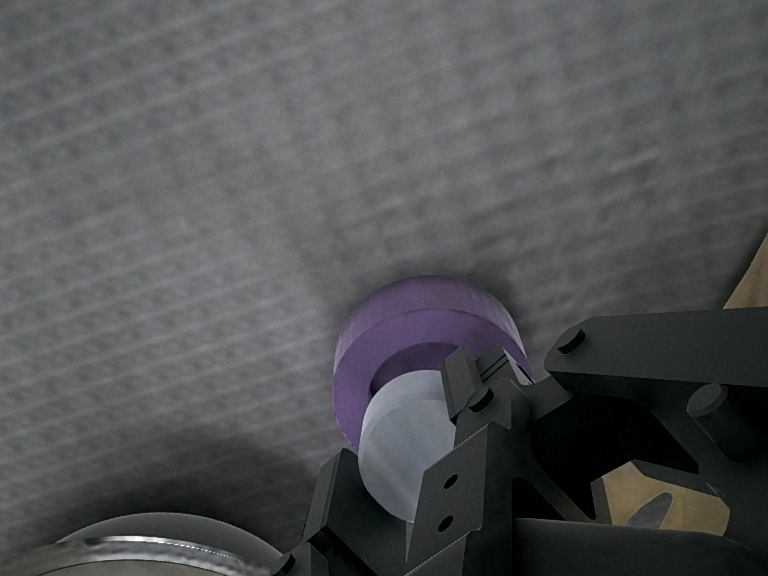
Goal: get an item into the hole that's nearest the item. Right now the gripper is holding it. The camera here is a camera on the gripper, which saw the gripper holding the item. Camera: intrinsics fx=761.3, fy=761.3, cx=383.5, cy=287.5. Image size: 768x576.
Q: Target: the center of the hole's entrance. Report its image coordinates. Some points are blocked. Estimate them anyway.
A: (432, 398)

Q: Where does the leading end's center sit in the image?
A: (427, 432)

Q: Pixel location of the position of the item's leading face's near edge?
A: (421, 370)

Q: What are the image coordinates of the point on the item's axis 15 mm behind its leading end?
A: (429, 459)

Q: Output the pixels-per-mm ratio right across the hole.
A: 3.7

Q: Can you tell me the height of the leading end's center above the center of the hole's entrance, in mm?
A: 23 mm

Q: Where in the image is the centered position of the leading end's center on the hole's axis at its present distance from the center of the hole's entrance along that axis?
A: (438, 452)

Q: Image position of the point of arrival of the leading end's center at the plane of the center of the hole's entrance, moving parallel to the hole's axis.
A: (422, 379)

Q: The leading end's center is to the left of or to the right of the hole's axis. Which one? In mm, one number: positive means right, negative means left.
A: -2

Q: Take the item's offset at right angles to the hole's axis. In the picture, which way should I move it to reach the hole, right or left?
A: right

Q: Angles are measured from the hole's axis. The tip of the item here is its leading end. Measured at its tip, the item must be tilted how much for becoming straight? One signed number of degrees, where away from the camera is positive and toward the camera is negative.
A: -14°

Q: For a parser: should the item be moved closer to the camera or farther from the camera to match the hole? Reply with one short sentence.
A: It should be moved farther from the camera.

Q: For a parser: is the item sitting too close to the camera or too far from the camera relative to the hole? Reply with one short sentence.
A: It is too close to the camera.
